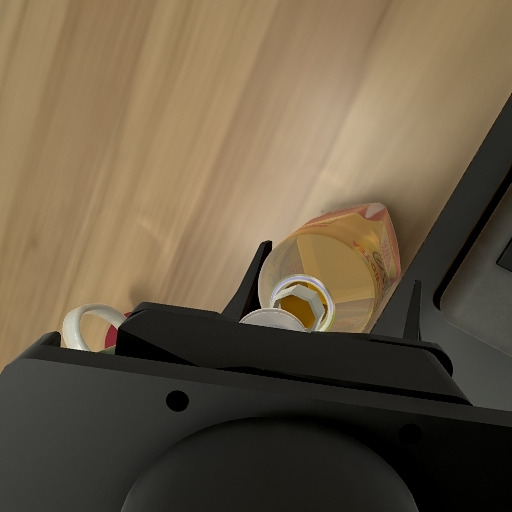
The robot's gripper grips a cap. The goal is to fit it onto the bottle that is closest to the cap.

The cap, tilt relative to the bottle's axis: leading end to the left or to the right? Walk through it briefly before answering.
Leading end at x=270, y=344
10 mm back along its center line: x=270, y=355
If it were straight, that would be at x=261, y=354
The difference has a component of 8.1 px to the right
At about 2.62 px/mm, that's 8.1 / 2.62 = 3.1 mm
Its tail end leans asin(3.1 / 10) = 18° that way, so its leading end points to the left
Answer: left
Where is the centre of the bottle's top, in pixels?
x=292, y=317
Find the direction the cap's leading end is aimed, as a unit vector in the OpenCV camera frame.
[0.03, -0.21, 0.98]
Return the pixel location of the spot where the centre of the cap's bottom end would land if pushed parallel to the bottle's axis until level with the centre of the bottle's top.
x=292, y=318
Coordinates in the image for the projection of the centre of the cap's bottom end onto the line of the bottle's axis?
x=269, y=342
